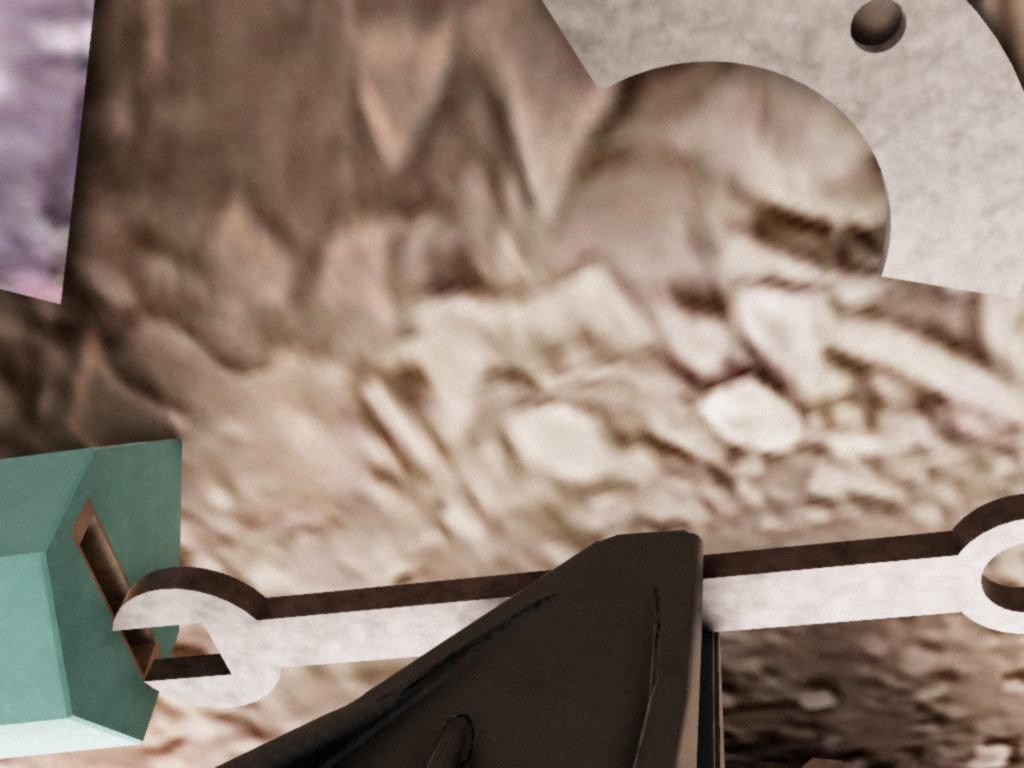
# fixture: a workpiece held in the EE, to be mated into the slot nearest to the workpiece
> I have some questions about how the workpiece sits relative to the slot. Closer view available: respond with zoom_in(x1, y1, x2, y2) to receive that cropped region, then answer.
zoom_in(30, 148, 650, 768)
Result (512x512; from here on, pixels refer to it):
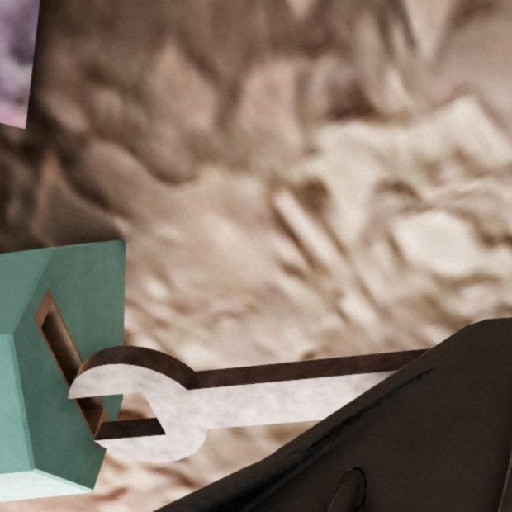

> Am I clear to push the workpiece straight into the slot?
Not yet. Swing the workpiece's rear end 8.1° away from the camera, pivoting on its leading end. Move the workpiece 6.8 mm up in the image and 2.5 mm away from the camera. Then push it straight in.

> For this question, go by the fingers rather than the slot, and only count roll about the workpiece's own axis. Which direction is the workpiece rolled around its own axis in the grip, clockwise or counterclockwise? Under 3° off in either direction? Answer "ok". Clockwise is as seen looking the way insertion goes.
ok
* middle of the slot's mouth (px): (74, 370)
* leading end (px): (85, 410)
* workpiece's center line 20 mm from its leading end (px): (196, 400)
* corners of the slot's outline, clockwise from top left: (52, 302), (103, 408), (94, 435), (40, 327)
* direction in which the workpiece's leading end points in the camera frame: [-0.96, 0.13, 0.24]
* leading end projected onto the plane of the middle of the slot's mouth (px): (69, 412)
